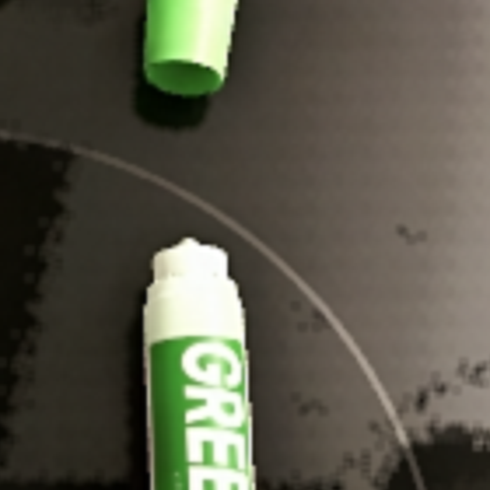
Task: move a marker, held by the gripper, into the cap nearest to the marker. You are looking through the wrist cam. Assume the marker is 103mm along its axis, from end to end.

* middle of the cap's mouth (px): (183, 78)
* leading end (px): (188, 239)
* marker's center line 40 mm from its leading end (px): (200, 453)
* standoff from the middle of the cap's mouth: 34.6 mm
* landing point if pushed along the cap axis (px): (206, 73)
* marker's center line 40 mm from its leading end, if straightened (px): (161, 453)
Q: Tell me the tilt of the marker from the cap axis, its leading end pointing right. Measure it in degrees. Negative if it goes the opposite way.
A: -10
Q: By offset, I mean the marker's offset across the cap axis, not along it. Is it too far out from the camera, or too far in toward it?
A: Too far in toward the camera, 3.4 mm.
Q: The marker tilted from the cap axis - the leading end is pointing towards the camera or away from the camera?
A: away
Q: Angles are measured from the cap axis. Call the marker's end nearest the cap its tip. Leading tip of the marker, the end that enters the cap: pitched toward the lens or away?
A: Away
